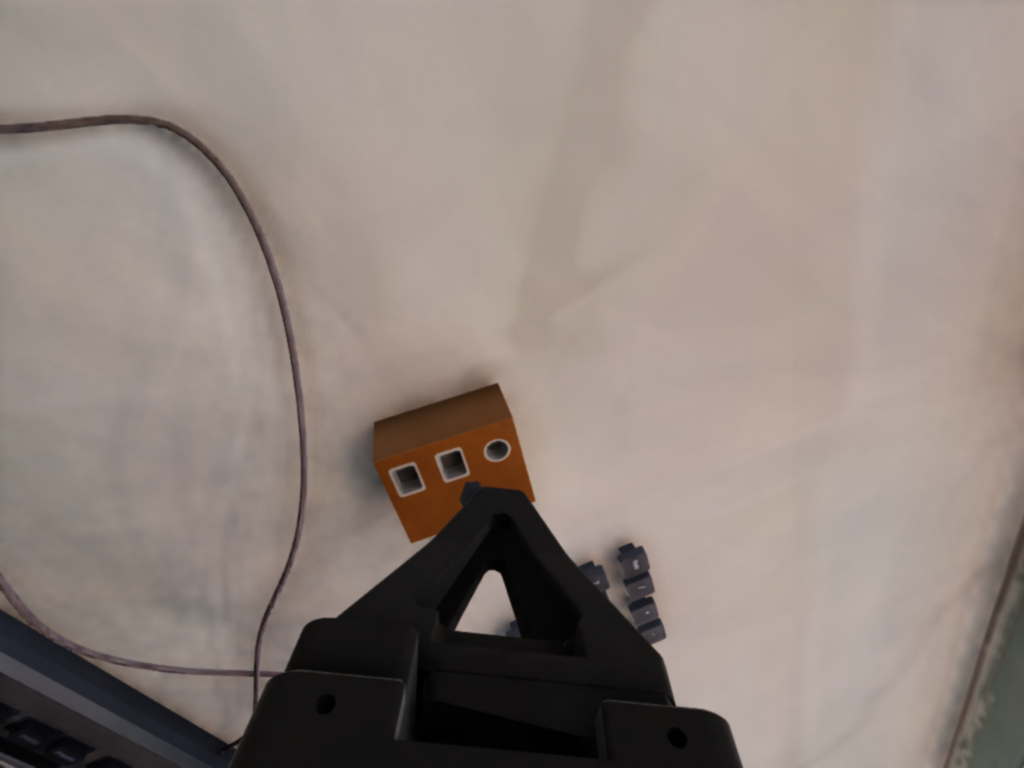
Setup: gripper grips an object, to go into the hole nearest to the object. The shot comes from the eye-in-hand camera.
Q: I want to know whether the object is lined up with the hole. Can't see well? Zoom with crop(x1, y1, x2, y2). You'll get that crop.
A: crop(400, 400, 530, 530)
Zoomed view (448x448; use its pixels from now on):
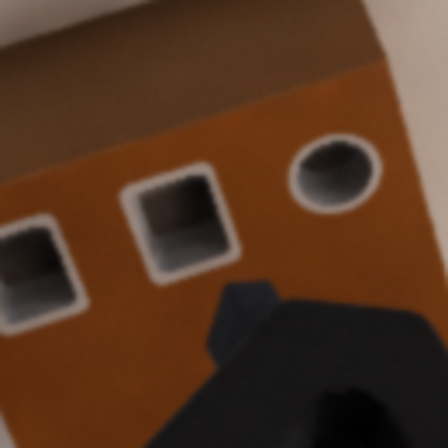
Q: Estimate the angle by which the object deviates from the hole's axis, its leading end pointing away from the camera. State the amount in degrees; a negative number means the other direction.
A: -6
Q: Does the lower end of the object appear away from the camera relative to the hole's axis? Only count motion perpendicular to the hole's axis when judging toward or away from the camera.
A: No
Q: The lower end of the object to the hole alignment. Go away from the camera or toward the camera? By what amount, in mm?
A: Away, 2.4 mm
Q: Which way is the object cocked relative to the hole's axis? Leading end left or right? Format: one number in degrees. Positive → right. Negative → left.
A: -13
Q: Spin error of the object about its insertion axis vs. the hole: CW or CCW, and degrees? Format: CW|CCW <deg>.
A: CW 31
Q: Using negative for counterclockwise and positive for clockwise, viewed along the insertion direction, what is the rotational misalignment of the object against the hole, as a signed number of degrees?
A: +31°
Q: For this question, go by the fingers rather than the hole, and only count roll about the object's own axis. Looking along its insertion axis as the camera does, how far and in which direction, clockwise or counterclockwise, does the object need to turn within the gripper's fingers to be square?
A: It needs to turn 12° counterclockwise in the fingers.
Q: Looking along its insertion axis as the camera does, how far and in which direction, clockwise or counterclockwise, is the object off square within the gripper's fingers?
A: It's 12° clockwise off square in the fingers.
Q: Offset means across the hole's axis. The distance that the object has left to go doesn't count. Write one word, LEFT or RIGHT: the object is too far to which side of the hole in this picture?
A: RIGHT
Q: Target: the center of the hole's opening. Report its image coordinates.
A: (181, 224)
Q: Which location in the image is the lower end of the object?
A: (238, 315)
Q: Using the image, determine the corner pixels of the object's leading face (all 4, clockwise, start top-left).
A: (225, 282), (273, 279), (251, 346), (203, 350)
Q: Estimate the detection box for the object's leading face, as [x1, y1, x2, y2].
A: [203, 279, 273, 350]
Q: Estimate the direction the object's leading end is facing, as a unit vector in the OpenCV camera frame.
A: [-0.45, -0.48, 0.76]
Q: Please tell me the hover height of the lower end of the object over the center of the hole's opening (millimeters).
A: 20.2 mm
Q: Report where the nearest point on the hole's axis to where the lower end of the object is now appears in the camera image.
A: (204, 342)
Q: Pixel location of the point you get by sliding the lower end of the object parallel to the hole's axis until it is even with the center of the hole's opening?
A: (212, 199)
